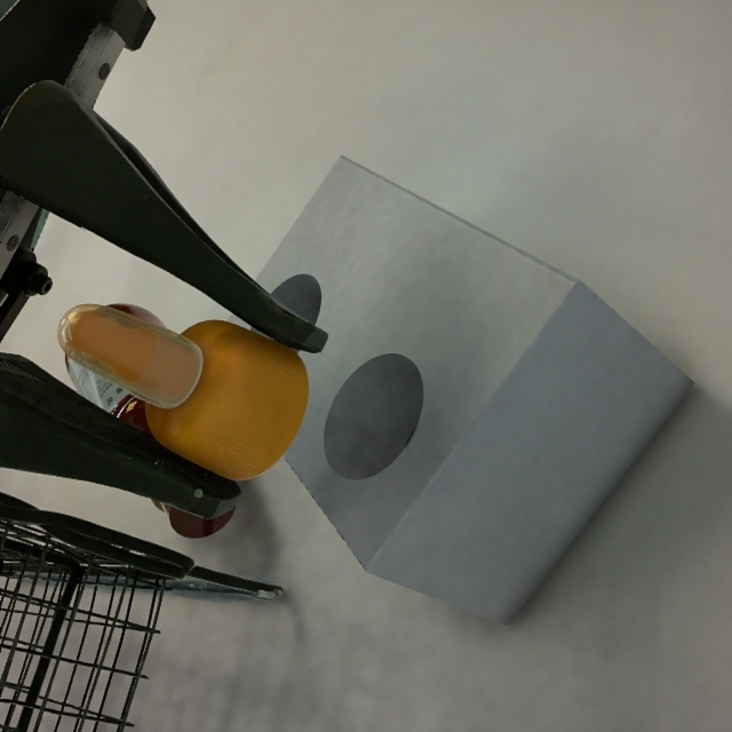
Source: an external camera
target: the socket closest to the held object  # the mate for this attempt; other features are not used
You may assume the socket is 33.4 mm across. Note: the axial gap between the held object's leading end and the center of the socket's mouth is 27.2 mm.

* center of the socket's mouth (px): (371, 415)
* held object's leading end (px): (257, 412)
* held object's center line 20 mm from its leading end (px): (189, 379)
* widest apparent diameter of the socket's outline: 136 px
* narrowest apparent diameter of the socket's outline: 86 px
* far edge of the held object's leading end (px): (222, 392)
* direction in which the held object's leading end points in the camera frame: [0.64, 0.38, 0.67]
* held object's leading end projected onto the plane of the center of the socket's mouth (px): (341, 453)
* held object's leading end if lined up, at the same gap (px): (289, 370)

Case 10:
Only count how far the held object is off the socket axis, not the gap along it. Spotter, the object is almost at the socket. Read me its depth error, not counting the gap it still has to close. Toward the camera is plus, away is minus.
-3.5 mm

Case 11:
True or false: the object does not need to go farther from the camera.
True

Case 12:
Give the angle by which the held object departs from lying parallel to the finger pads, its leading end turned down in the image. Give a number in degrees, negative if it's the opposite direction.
2

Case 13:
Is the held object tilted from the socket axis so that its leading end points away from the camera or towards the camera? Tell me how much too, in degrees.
5 degrees away

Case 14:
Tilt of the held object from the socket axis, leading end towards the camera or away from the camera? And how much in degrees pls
5 degrees away

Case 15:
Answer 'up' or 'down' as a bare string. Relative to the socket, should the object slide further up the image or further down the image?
up
